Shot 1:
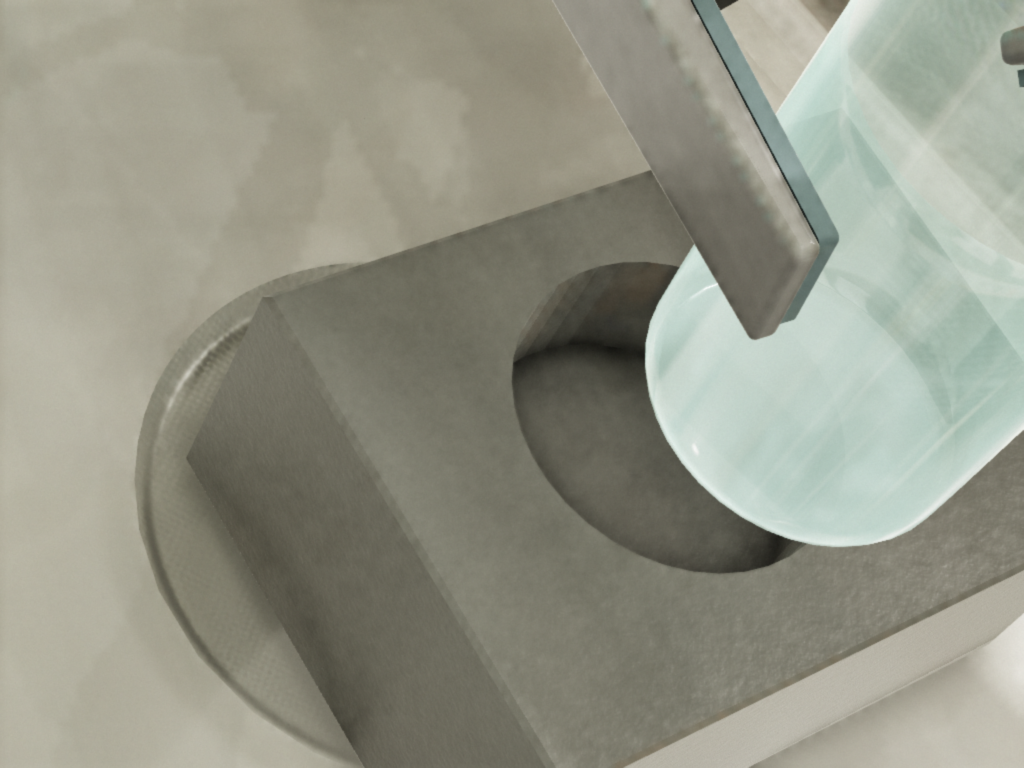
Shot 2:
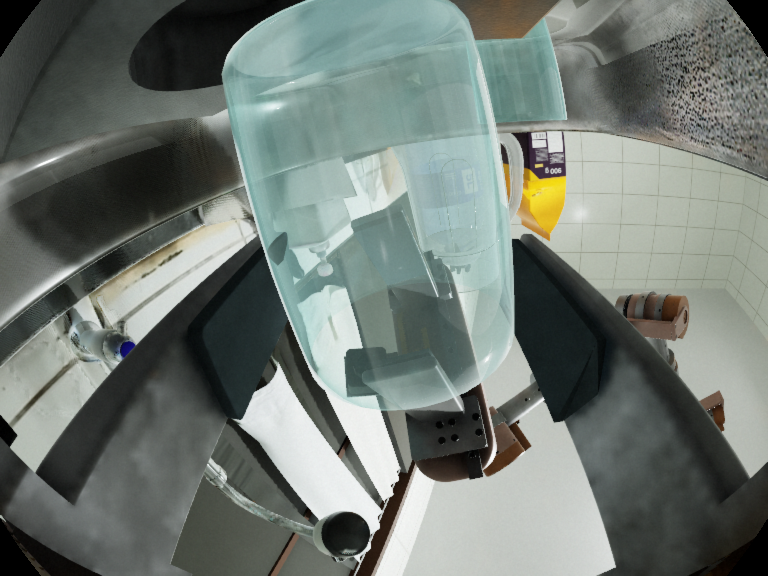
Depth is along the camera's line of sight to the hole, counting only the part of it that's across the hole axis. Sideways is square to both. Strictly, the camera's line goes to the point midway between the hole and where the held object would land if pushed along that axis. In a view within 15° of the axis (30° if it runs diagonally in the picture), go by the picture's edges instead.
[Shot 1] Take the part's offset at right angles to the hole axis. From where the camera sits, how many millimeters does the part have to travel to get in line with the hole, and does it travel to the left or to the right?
12.4 mm, to the left
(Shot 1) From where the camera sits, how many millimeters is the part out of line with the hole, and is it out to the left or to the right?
12.4 mm, to the right
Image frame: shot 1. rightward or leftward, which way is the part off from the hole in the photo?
rightward
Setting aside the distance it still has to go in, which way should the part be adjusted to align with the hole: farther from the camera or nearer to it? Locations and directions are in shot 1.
Nearer
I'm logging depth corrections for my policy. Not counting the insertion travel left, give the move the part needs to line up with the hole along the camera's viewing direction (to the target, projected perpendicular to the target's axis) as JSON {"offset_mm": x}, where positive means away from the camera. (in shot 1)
{"offset_mm": -11.5}
